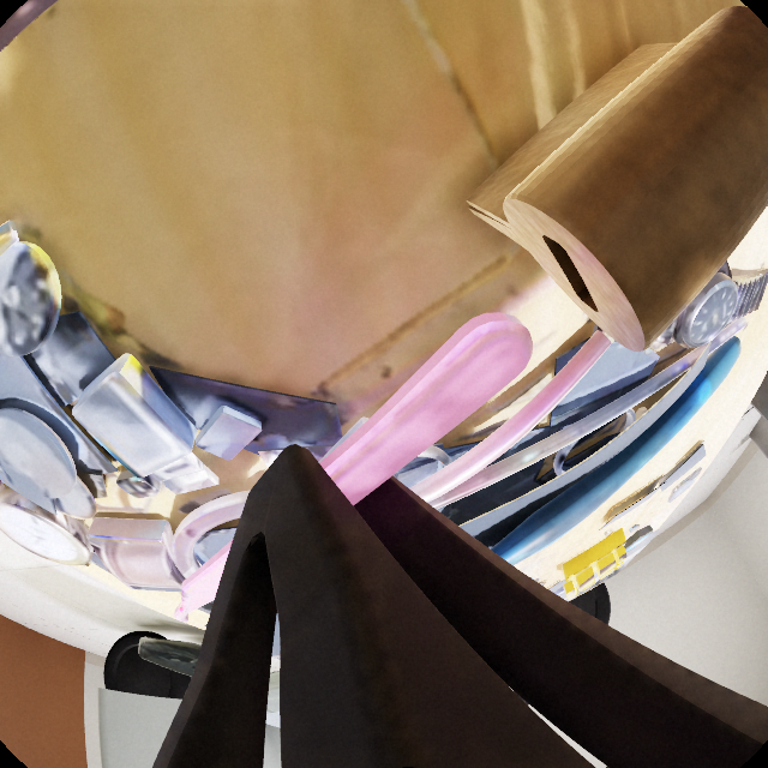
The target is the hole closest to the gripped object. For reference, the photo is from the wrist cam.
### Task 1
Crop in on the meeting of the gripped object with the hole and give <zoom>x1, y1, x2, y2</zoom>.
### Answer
<zoom>220, 150, 650, 580</zoom>
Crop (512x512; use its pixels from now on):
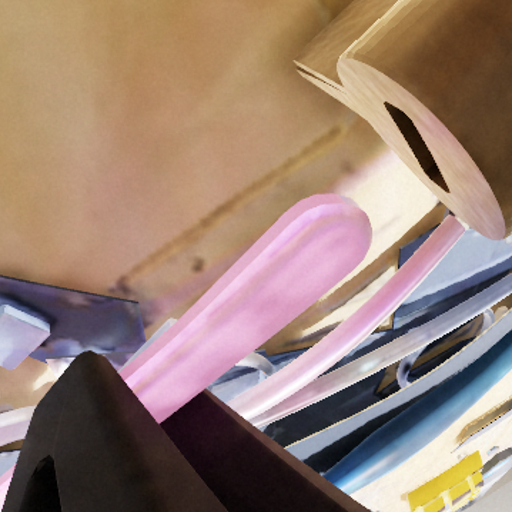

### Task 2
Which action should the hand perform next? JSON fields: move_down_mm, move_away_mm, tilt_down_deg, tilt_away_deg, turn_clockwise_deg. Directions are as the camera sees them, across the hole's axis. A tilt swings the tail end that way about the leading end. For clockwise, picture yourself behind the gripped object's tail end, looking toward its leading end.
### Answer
{"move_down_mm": -0.3, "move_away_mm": -2.9, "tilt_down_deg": 1, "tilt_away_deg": -1, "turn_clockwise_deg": 2}

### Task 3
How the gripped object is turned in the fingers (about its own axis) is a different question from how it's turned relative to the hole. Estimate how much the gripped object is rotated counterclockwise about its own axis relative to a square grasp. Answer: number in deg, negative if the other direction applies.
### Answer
-2
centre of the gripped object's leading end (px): (363, 209)
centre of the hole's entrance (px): (420, 150)
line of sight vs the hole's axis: 77°
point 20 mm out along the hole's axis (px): (274, 287)
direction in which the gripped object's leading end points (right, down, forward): [0.68, -0.64, -0.36]
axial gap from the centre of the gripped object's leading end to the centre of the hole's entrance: 8.1 mm
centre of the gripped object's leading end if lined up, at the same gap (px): (362, 206)
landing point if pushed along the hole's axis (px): (417, 157)
